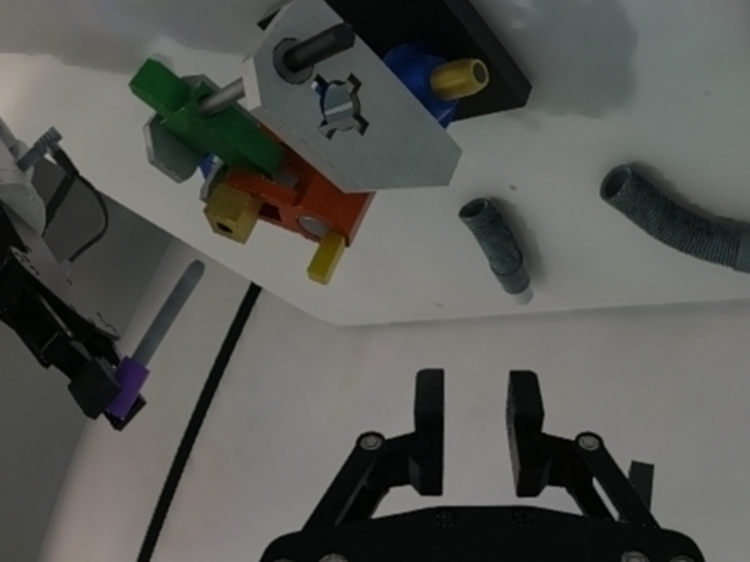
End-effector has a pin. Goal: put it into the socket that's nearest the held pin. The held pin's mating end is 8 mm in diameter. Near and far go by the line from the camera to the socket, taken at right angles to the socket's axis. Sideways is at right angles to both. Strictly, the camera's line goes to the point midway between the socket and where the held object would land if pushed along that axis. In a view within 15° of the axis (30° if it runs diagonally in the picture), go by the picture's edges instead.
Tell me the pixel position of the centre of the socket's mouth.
(224, 228)
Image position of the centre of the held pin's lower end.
(201, 262)
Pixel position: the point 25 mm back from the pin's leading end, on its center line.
(170, 309)
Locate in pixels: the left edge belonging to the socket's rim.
(215, 223)
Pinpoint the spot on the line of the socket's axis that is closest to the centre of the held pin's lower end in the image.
(203, 268)
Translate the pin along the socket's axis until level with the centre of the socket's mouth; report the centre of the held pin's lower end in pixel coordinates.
(222, 220)
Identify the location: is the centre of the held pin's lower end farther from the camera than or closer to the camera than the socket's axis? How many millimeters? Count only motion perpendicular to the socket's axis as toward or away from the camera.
Can't tell exactly from this view: probably between 12.0 mm closer and 2.0 mm closer. I'd look again from closer, or from another side.
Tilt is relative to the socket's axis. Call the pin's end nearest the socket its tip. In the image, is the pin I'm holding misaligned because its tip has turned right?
Yes
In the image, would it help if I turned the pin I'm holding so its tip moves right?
No
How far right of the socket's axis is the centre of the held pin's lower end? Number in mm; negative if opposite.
-2.2
